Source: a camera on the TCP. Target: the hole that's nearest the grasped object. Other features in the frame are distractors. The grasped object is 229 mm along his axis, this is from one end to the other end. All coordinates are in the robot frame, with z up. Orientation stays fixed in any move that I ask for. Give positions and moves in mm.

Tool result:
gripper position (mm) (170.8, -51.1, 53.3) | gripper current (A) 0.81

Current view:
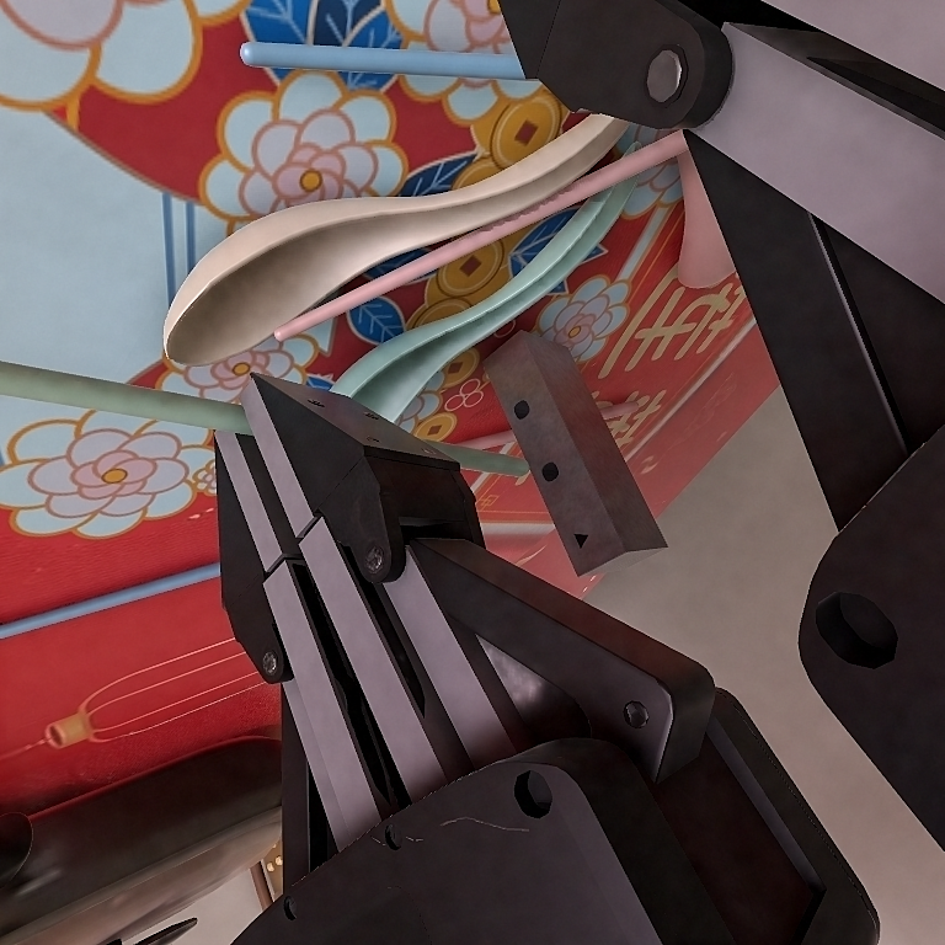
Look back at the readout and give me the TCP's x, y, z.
(170.8, -51.1, 53.3)
